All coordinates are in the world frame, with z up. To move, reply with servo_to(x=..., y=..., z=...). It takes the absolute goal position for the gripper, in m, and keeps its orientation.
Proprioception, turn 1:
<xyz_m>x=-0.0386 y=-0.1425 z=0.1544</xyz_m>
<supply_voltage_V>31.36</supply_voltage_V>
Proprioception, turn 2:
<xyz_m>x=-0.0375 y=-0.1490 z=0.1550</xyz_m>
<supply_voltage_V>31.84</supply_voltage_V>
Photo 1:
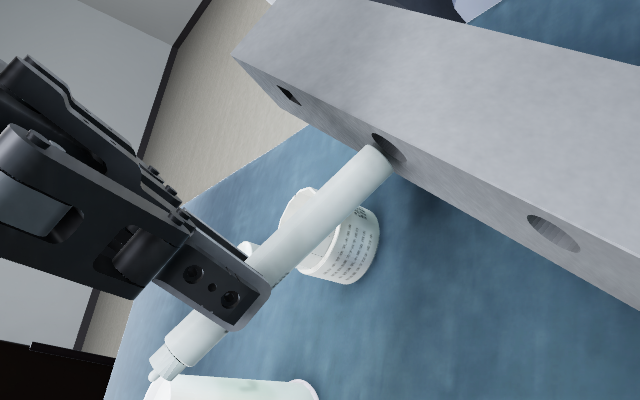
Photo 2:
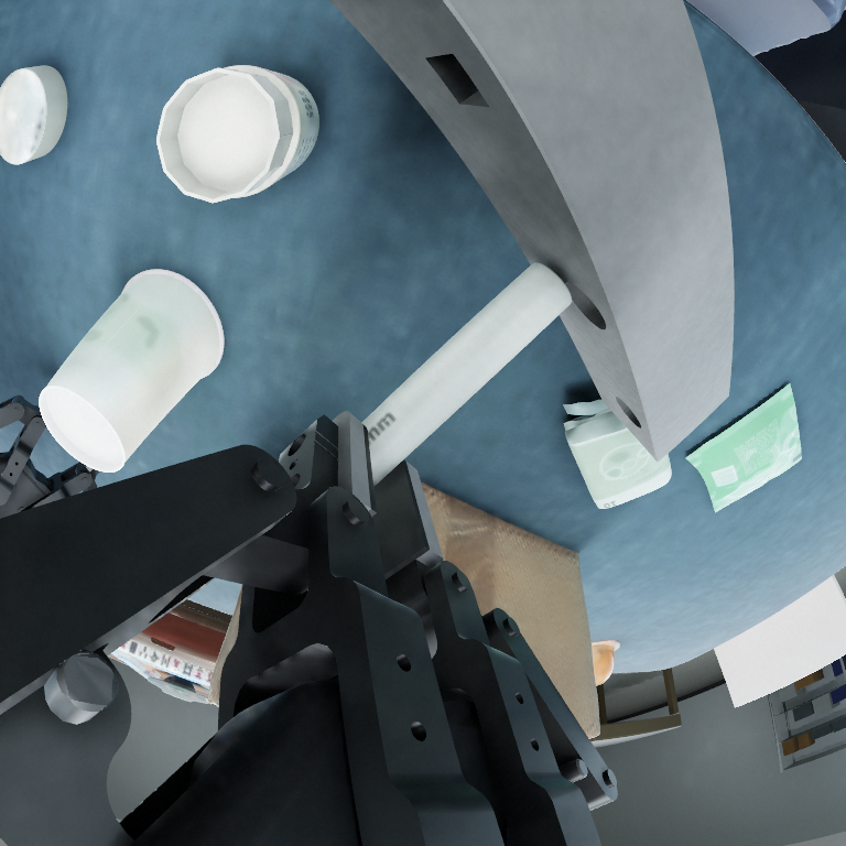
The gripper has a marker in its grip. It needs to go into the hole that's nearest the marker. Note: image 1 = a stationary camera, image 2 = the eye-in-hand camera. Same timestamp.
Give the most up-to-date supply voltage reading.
31.84 V
